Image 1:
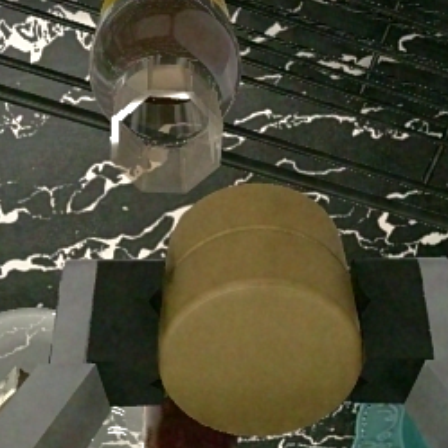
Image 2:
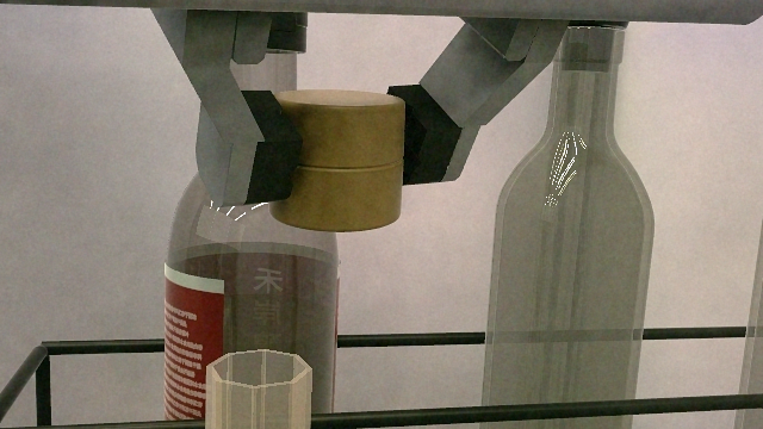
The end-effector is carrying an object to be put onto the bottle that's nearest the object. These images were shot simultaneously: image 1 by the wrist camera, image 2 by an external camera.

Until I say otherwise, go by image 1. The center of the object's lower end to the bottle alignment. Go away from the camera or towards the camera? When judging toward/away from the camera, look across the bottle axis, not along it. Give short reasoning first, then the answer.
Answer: Image 1: leading end at (255, 256), bottle at (166, 143)
Image 2: leading end at (335, 213), bottle at (259, 367)
Let g be the gap along the axis, d the offset away from image 1's camera, and s the offset to the right in image 1
s ≈ 13.7 mm
In image 1 it looks 19.3 mm out along the axis: 0.36 g + 0.93 d - 0.1 s = 19.3
In image 2 it looks 33.6 mm out along the axis: 0.93 g - 0.33 d + 0.17 s = 33.6
Solving: g = 36.5 mm, d = 8.1 mm
Answer: Towards

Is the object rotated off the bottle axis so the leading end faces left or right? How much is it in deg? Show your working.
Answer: Leading end at (255, 256)
20 mm back along its center line: (259, 336)
If it were straight, that would be at (269, 324)
The difference has a component of 10.7 px left
At about 6.86 px/mm, that's 10.7 / 6.86 = 1.6 mm
Its rear end leans asin(1.6 / 20) = 5° that way, so its leading end points right
Answer: Right, 5 degrees

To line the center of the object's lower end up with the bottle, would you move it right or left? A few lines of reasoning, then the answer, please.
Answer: Leading end at (255, 256), bottle at (166, 143)
Gap along the axis ≈ 36.5 mm
Pushed straight on, it lands at (236, 170)
Its miss has a component of 66.3 px right
Scale that way ≈ 4.85 px/mm
Offset = 66.3 / 4.85 = 13.7 mm
Answer: Left

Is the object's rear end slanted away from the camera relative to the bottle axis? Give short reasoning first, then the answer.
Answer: If it were straight, the object would be seen about 30° from end-on
It's seen about 35° from end-on
Its rear end leans 35 - 30 = 5° away from the camera, so its leading end points towards the camera
Answer: Yes
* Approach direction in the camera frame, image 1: [-0.12, -0.37, 0.92]
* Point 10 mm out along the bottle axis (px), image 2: (260, 325)
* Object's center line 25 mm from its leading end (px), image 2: (337, 101)
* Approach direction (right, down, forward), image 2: [-0.05, 0.99, 0.16]
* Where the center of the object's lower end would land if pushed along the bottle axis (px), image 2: (328, 367)

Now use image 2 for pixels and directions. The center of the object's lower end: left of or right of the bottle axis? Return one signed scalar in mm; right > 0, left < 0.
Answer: 15.9

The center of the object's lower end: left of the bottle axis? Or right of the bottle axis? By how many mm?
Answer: Right, 15.9 mm
